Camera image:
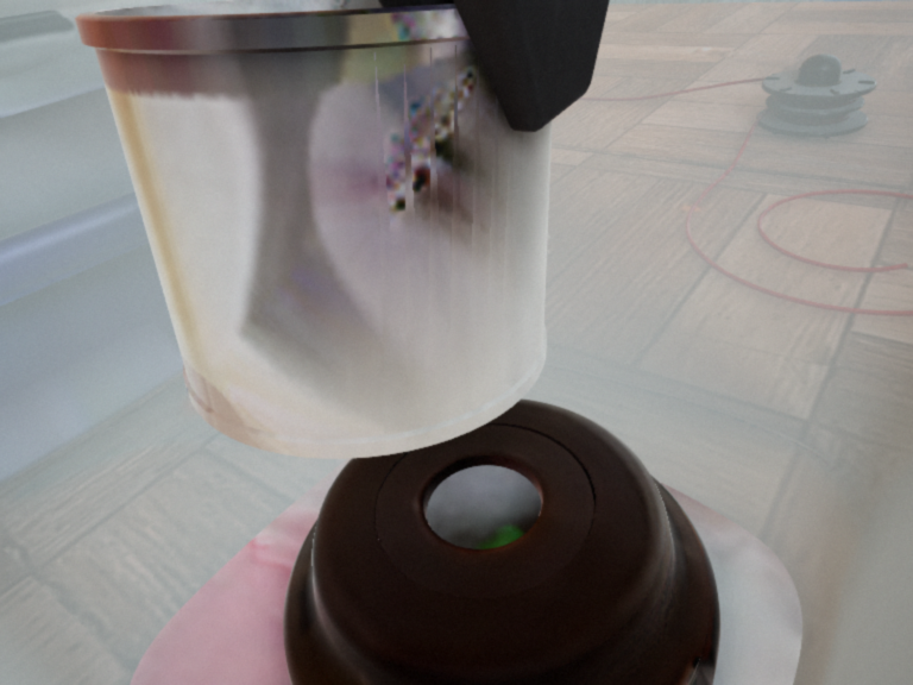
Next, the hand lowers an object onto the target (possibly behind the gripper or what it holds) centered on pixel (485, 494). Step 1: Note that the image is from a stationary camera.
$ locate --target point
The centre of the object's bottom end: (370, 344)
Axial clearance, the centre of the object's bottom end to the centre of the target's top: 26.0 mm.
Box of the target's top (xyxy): [357, 410, 615, 612]
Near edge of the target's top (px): (514, 610)
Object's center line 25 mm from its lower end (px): (355, 210)
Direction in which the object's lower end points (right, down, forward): [0.03, 0.87, 0.50]
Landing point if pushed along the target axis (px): (394, 447)

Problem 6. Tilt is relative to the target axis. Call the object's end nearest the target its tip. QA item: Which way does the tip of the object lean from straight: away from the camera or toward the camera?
The tip leans 5° toward the camera.

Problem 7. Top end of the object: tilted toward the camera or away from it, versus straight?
Away

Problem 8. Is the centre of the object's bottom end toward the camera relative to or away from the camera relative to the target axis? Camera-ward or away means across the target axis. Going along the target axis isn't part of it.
Away

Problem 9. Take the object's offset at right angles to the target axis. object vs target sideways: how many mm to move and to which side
15.6 mm, right

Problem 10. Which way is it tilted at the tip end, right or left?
left
